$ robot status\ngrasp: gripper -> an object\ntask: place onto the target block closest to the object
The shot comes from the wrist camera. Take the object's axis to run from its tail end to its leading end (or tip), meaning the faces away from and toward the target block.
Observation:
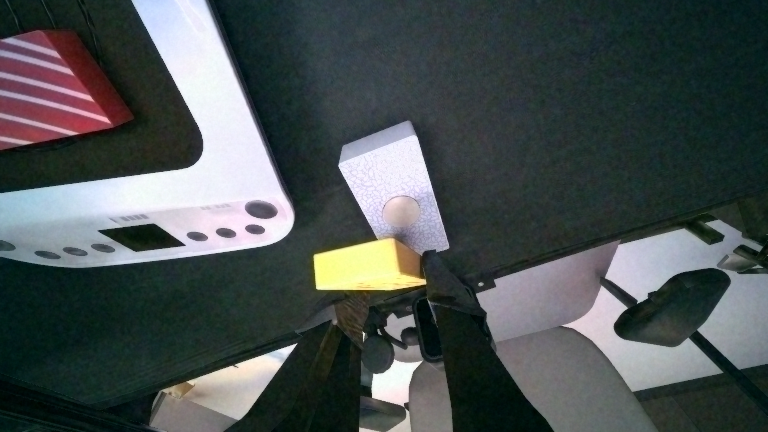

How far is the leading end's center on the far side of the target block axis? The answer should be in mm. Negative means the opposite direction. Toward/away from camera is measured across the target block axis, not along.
0.3
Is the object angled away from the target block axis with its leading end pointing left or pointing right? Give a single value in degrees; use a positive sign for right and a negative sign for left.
-2
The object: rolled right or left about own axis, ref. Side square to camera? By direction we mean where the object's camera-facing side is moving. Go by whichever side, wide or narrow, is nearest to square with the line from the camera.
left
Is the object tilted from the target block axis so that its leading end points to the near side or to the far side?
near side
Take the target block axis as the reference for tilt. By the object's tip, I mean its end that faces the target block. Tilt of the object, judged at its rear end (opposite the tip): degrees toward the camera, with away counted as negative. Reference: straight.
-36°
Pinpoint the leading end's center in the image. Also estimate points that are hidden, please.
[389, 258]
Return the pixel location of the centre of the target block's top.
[401, 212]
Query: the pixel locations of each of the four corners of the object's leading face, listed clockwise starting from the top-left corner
[310, 252], [393, 234], [432, 261], [387, 270]
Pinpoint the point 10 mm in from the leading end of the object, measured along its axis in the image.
[393, 283]
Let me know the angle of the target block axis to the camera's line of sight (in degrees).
36
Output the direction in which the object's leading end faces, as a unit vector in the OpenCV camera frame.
[-0.15, -0.94, 0.31]
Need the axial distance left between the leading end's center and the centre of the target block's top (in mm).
30.0
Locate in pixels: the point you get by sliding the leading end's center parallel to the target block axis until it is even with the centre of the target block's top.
[385, 215]
